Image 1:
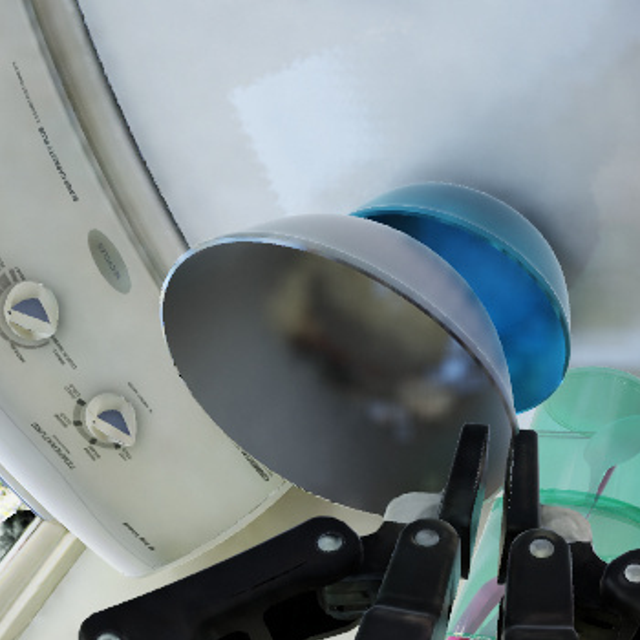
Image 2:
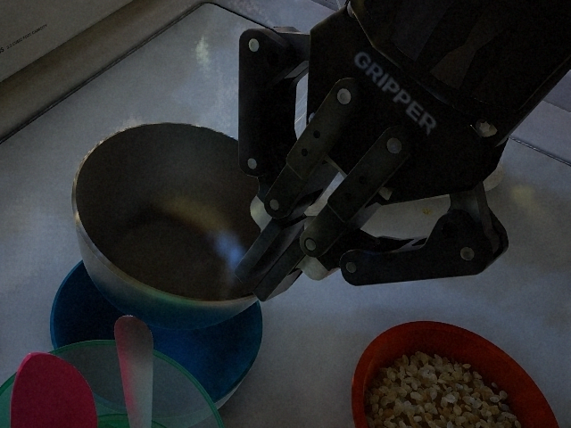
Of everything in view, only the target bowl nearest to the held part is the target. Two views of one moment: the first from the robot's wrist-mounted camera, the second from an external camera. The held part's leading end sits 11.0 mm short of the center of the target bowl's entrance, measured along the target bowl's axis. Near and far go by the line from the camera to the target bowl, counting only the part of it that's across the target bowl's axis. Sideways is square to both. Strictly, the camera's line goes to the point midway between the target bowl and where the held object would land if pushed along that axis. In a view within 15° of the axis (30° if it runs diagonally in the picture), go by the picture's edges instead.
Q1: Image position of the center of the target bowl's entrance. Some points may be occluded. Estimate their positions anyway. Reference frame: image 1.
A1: (429, 330)
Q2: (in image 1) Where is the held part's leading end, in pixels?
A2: (378, 310)
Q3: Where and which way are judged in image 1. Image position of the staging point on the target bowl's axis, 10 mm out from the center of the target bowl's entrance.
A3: (419, 348)
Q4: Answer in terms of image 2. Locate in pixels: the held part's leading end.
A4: (167, 269)
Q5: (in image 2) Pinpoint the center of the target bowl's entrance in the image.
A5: (160, 315)
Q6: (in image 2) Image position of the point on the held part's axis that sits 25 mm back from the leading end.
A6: (175, 238)
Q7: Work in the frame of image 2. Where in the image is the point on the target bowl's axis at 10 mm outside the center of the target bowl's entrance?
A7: (161, 303)
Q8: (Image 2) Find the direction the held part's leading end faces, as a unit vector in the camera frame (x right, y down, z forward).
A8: [-0.28, 0.68, 0.68]
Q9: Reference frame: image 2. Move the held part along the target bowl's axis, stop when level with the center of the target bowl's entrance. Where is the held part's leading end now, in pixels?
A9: (166, 282)
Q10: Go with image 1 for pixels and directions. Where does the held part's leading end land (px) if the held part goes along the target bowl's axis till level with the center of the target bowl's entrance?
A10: (390, 292)
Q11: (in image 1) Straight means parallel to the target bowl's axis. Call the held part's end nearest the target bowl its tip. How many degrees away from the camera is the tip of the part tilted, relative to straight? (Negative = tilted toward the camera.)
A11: 5.9°
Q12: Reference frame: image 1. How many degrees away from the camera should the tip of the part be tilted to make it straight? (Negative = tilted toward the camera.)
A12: -5.9°
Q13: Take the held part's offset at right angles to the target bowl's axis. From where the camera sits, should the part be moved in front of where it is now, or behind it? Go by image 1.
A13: behind
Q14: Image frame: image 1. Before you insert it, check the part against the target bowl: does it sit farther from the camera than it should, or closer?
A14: Closer
